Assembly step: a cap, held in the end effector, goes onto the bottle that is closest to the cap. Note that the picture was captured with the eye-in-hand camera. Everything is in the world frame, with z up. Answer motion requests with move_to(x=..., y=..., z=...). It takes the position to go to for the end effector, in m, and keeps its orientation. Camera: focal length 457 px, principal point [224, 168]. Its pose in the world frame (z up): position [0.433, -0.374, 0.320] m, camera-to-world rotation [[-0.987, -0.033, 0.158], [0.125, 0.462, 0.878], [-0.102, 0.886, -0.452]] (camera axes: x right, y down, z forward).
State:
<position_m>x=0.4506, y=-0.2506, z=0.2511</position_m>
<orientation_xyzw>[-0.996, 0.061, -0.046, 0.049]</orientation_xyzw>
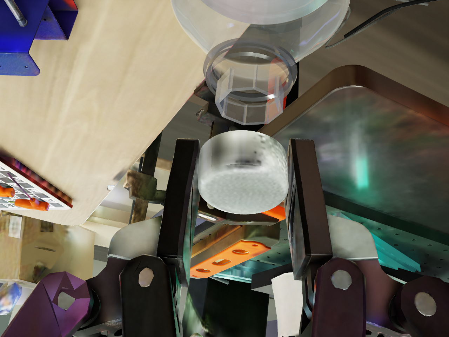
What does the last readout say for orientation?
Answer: [-0.996, 0.061, -0.046, 0.049]
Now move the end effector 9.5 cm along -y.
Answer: move_to(x=0.4506, y=-0.3456, z=0.2511)
